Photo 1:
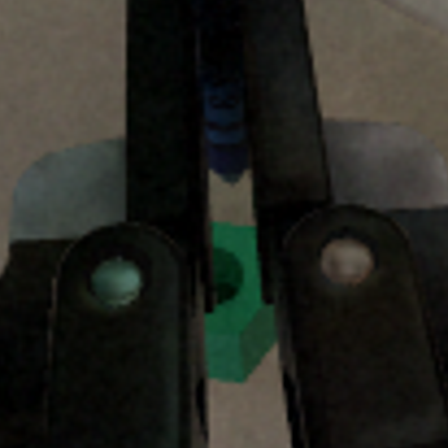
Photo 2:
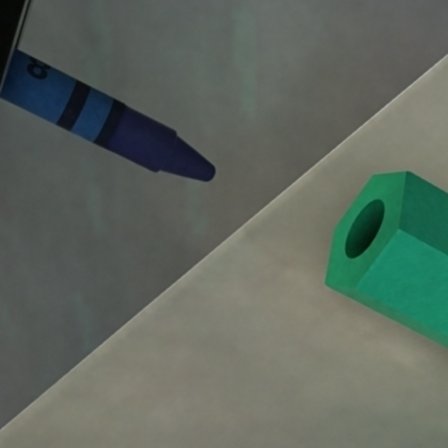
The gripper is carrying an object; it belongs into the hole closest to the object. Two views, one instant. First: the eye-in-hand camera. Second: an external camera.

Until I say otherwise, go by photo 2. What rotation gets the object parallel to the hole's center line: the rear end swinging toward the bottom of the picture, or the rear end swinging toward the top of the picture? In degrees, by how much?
Up, 1.5°
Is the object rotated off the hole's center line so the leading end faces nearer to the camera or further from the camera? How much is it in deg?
Nearer, 0.6°
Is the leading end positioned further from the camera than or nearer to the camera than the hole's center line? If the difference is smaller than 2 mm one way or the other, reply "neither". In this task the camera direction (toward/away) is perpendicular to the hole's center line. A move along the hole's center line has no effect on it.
Further
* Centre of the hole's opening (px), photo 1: (213, 275)
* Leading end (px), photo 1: (231, 178)
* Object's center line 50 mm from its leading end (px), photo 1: (216, 4)
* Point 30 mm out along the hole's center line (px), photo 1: (204, 218)
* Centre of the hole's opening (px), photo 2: (364, 228)
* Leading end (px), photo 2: (214, 175)
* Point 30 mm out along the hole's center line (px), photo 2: (208, 144)
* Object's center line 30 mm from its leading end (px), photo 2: (47, 92)
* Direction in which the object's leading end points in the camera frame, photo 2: [0.86, 0.40, 0.32]
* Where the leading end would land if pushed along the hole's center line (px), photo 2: (335, 240)
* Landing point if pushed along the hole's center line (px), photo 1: (235, 229)
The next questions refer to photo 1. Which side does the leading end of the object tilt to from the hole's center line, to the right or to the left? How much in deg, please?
Right, 0.3°
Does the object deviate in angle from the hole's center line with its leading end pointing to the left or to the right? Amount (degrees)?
Right, 0.3°
